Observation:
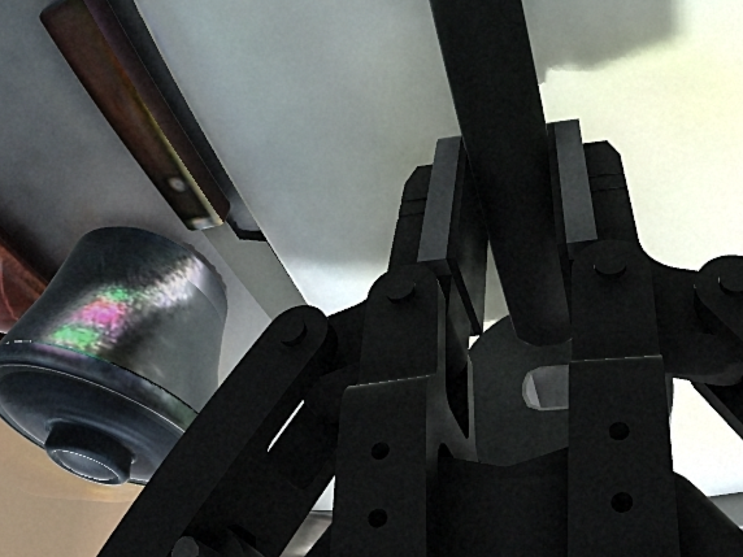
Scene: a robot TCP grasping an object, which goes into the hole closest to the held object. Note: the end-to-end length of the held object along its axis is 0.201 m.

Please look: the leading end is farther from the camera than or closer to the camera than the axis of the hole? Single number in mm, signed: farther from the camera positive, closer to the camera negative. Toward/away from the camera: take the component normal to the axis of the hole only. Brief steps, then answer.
Leading end at (549, 335), hole at (561, 386)
Gap along the axis ≈ 13.2 mm
Pushed straight in, it lands at (554, 361)
Its miss has a component of 25.7 px farther from the camera
Scale that way ≈ 3.09 px/mm
Offset = 25.7 / 3.09 = 8.3 mm
Final answer: 8.3
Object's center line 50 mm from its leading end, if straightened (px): (520, 194)
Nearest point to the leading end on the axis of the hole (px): (555, 361)
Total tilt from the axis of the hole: 4 degrees
